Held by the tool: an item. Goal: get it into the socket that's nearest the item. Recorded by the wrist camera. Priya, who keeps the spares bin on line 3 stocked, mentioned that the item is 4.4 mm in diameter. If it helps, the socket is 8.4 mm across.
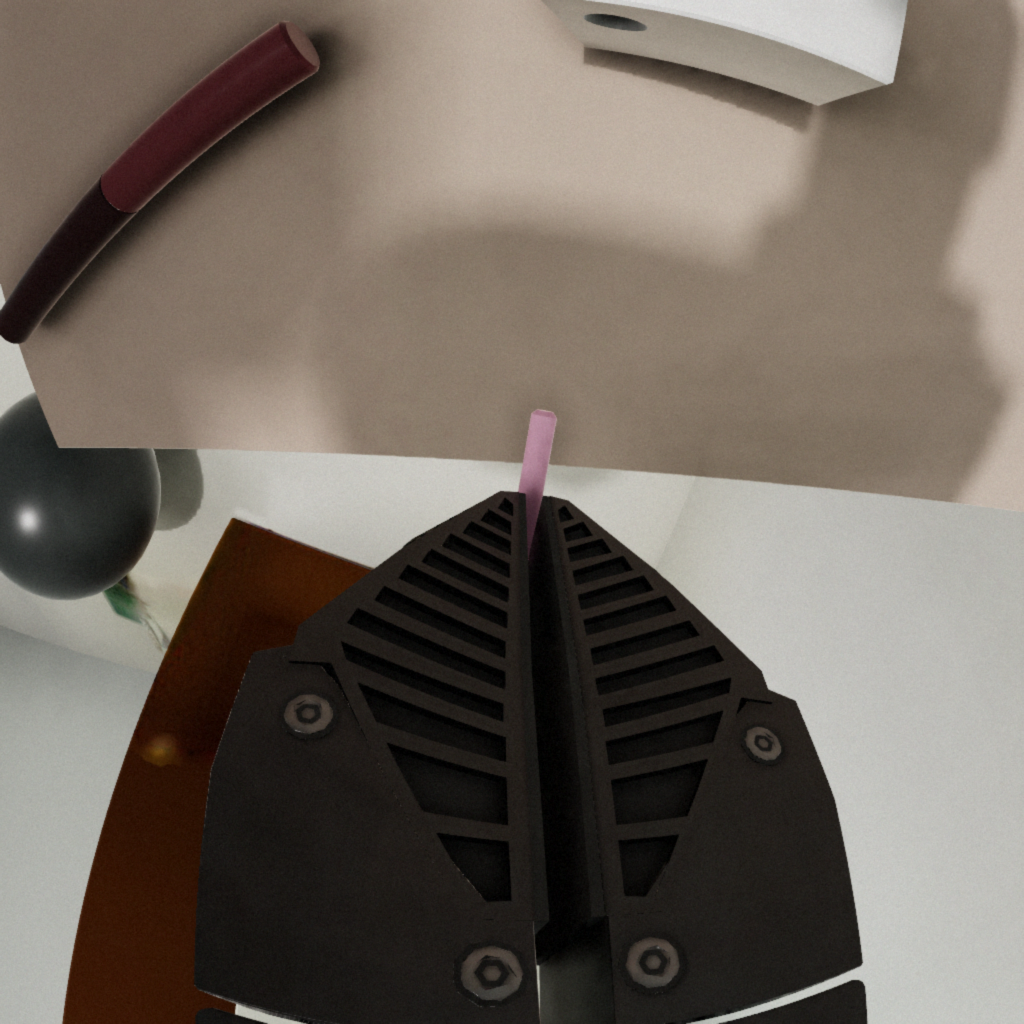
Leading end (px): (544, 410)
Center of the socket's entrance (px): (615, 22)
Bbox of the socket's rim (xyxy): [583, 13, 647, 31]
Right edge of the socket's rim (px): (647, 28)
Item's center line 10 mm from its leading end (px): (534, 467)
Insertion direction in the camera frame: [0.12, -0.74, -0.66]
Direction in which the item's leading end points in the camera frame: [0.16, -0.95, -0.27]
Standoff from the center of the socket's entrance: 62.4 mm
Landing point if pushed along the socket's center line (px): (612, 22)
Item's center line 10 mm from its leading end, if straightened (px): (536, 458)
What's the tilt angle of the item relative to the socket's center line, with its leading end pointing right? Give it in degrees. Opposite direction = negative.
-0.4
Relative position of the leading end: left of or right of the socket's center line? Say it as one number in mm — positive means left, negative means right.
0.4
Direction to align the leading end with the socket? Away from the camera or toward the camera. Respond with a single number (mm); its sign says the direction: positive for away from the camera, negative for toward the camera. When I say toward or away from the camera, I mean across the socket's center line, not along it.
-0.6
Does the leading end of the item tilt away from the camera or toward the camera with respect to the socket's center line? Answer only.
Away
